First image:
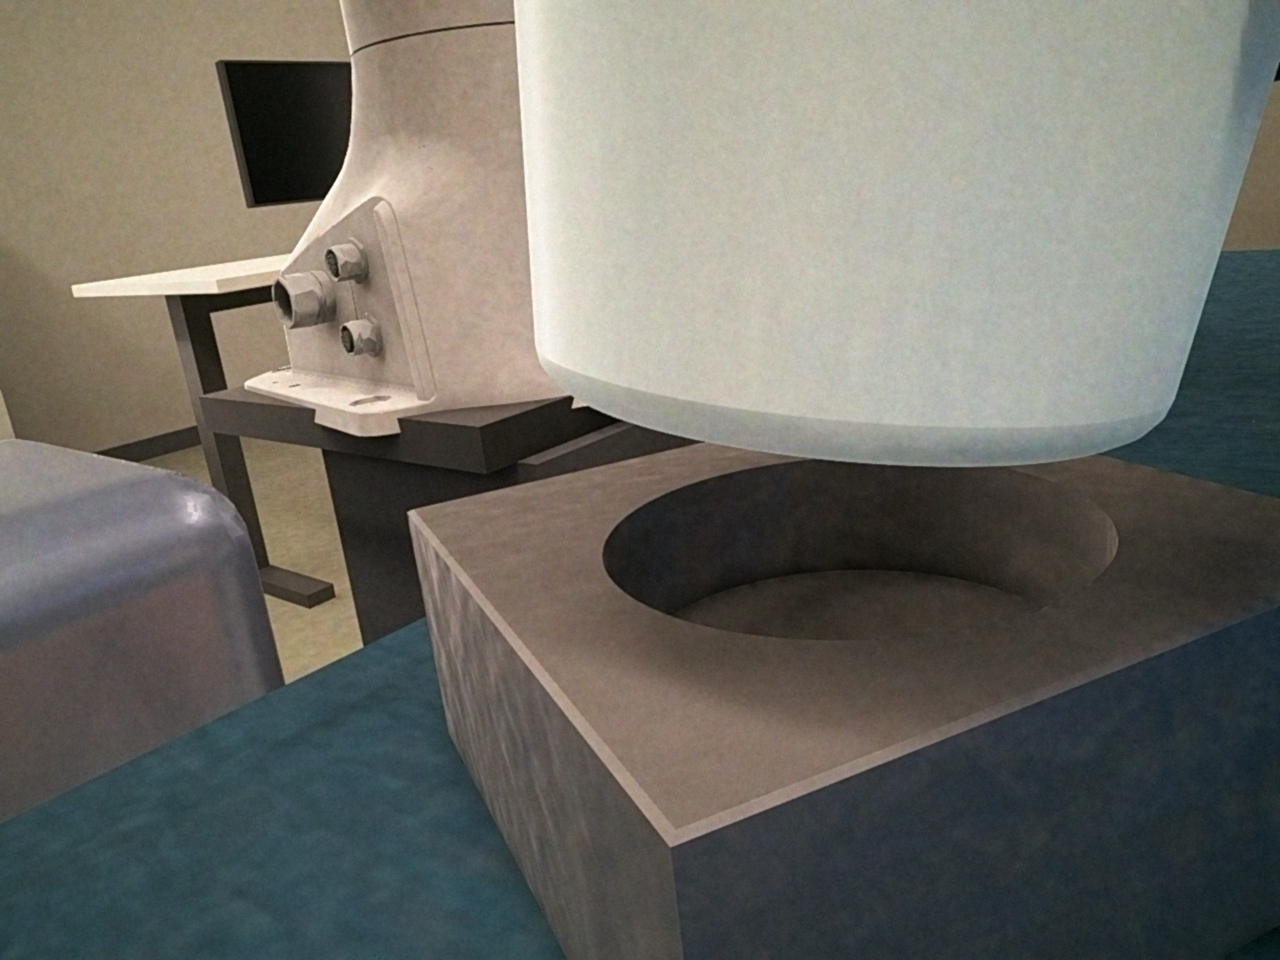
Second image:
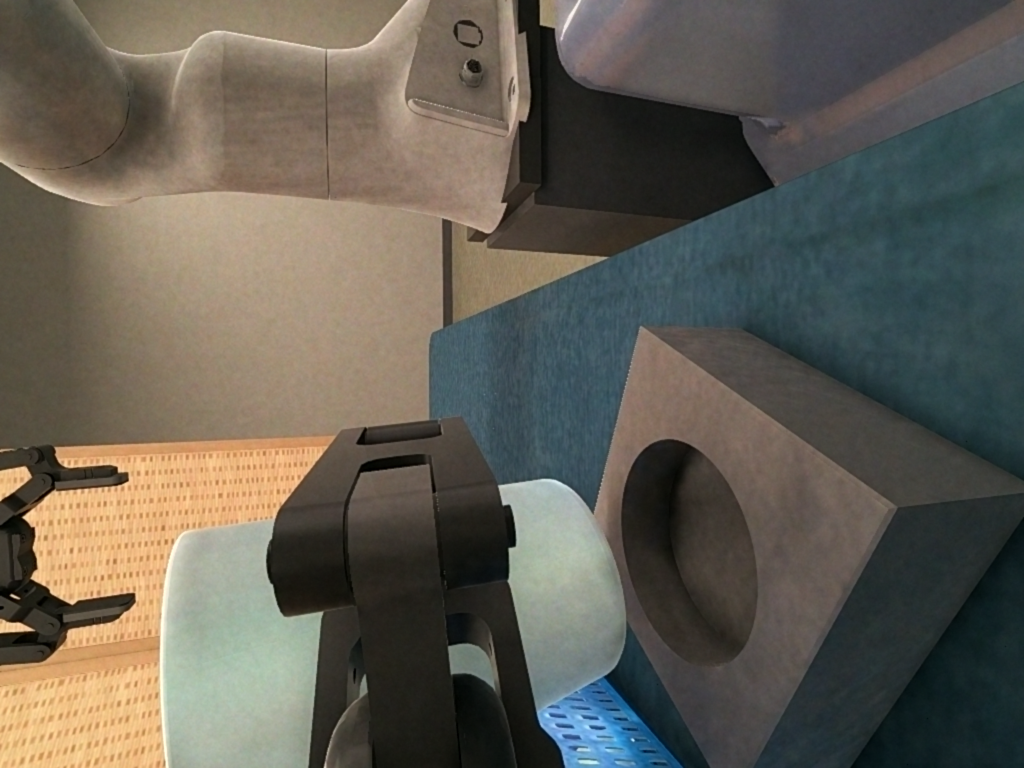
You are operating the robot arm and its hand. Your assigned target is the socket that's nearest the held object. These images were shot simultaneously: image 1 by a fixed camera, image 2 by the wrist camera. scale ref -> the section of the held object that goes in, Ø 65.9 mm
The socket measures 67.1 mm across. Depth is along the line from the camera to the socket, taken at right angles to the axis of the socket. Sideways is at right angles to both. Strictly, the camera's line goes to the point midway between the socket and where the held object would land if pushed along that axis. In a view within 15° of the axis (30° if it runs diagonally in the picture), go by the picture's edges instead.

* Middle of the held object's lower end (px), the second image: [574, 570]
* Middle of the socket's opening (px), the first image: [845, 527]
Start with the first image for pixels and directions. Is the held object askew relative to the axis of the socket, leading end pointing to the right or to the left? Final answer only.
Left
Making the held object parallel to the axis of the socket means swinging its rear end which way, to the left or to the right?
Left
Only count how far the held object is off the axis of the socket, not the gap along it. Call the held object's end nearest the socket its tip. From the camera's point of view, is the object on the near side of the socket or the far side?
The near side.
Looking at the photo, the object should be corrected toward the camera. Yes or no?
No
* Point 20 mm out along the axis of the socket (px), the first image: [838, 384]
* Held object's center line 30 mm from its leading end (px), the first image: [867, 88]
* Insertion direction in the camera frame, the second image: [0.95, -0.01, 0.31]
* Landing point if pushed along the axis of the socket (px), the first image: [845, 604]
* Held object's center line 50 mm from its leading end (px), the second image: [430, 616]
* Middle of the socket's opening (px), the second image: [676, 547]
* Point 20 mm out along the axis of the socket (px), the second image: [619, 554]
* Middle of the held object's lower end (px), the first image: [833, 390]
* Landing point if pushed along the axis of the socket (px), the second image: [638, 561]
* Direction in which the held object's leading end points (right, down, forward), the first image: [-0.05, 0.95, 0.30]
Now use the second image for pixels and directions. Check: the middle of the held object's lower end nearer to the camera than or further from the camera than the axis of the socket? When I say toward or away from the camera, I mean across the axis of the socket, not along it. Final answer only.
Further
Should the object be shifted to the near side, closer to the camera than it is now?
Yes
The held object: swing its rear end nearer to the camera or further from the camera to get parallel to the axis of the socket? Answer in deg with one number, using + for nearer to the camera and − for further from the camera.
-3
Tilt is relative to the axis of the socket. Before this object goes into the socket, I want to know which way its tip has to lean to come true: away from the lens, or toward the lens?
Toward the lens
